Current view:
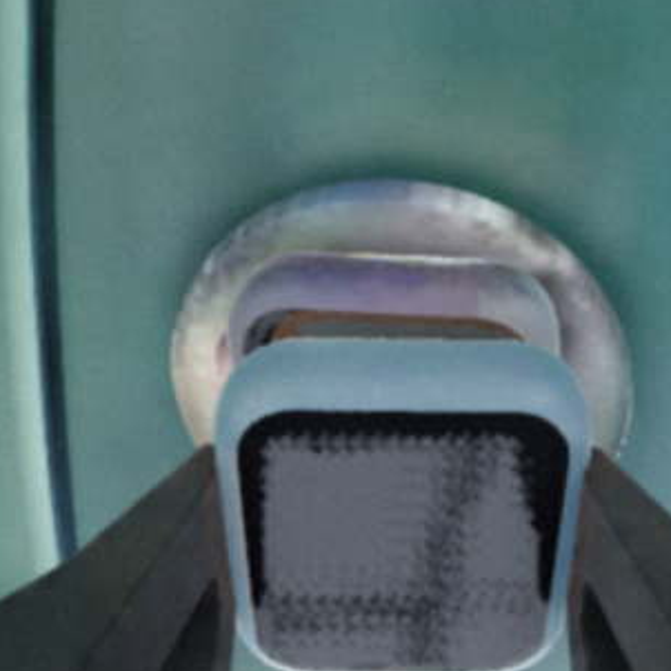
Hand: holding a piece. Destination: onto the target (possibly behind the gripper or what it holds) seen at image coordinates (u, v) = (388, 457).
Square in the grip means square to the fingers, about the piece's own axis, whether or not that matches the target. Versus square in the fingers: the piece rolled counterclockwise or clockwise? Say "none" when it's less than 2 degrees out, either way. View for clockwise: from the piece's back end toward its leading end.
none
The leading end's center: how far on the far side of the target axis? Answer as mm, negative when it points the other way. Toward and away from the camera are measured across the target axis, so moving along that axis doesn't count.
-0.5
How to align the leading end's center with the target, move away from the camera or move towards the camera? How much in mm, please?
away, 0.5 mm
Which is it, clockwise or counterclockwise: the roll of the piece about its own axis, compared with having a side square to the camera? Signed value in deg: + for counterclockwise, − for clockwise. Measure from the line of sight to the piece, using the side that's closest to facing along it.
-1.4
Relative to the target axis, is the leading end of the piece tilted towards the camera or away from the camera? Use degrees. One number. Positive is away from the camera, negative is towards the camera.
1.4
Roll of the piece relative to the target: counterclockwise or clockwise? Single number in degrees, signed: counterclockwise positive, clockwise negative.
-2.5
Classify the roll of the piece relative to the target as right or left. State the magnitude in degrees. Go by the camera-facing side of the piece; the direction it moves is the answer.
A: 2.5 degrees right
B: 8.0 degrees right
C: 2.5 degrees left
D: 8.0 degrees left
A
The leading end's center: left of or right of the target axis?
right
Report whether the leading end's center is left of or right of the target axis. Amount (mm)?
right, 2.2 mm
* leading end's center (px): [400, 499]
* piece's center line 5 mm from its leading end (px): [401, 531]
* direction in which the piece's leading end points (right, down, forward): [-0.04, -0.42, 0.91]
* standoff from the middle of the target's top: 7.0 mm
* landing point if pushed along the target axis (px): [408, 458]
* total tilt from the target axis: 7.9 degrees
